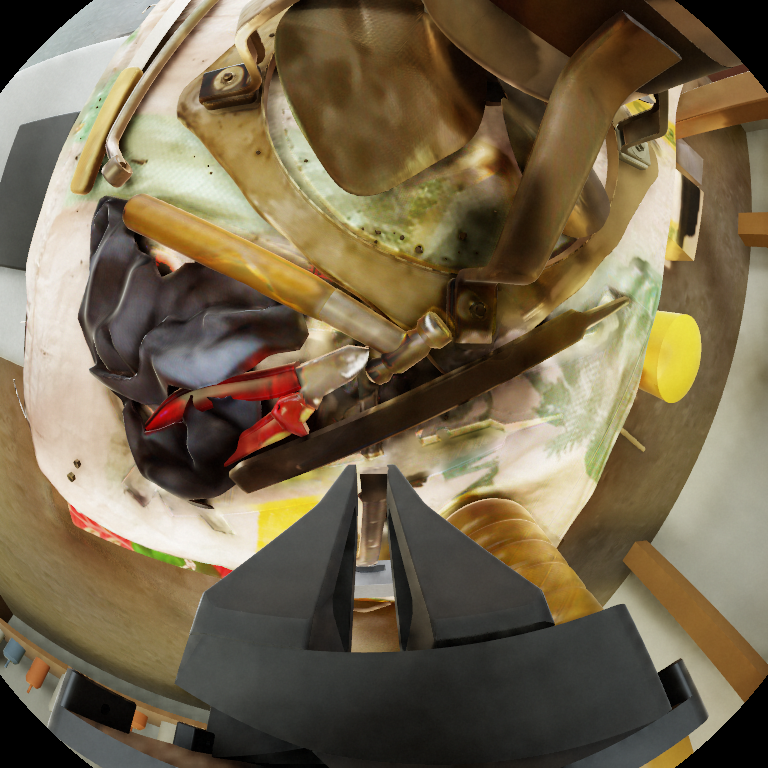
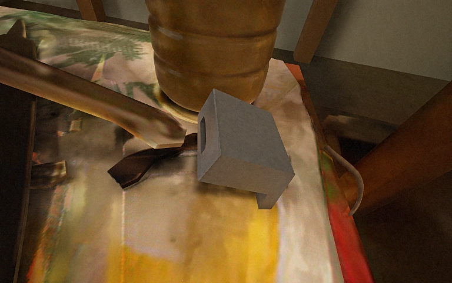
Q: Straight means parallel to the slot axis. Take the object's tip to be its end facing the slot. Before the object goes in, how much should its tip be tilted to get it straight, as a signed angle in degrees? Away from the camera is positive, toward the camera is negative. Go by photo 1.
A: -6°
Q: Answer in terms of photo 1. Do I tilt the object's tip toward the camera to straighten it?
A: Yes.
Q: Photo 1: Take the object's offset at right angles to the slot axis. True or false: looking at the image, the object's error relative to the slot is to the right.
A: False
